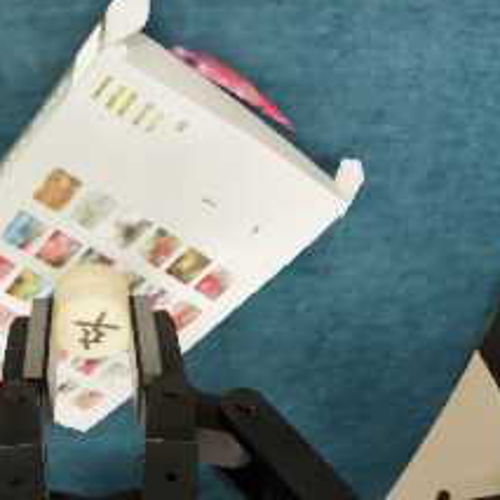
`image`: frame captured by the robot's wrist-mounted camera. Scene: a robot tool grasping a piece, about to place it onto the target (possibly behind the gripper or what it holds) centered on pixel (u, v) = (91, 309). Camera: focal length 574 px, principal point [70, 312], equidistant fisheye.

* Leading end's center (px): [91, 311]
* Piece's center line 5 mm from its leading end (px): [91, 321]
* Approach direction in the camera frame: [0.01, -0.67, 0.74]
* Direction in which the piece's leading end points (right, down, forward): [0.02, -0.60, 0.80]
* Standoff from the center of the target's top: 2 mm
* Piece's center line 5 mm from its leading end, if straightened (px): [92, 322]
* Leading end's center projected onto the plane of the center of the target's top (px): [91, 307]
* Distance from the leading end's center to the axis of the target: 1 mm
